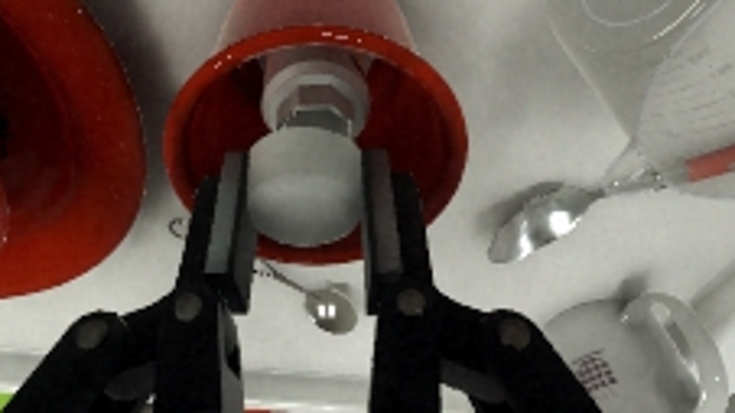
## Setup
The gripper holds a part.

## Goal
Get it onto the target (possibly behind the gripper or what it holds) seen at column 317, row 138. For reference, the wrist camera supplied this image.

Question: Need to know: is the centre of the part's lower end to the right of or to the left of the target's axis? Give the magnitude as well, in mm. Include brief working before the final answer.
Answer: Leading end at (305, 168), target at (317, 138)
Gap along the axis ≈ 23.5 mm
Pushed straight on, it lands at (306, 119)
Its miss has a component of 10.3 px to the left
Scale that way ≈ 3.2 px/mm
Offset = 10.3 / 3.2 = 3.2 mm
Answer: 3.2 mm left
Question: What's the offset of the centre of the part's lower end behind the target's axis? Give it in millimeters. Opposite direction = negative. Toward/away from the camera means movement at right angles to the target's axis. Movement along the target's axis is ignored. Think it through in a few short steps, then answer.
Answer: Leading end at (305, 168), target at (317, 138)
Gap along the axis ≈ 23.5 mm
Pushed straight on, it lands at (306, 119)
Its miss has a component of 19.2 px toward the viewer
Scale that way ≈ 2.62 px/mm
Offset = 19.2 / 2.62 = 7.3 mm
Answer: -7.3
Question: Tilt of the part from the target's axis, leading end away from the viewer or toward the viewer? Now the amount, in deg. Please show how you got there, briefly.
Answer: If it were straight, the part would be seen about 40° from end-on
It's seen about 51° from end-on
Its rear end leans 51 - 40 = 11° away from the viewer, so its leading end points toward the viewer
Answer: 11 degrees toward
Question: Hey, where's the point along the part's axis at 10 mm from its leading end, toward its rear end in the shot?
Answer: (304, 198)
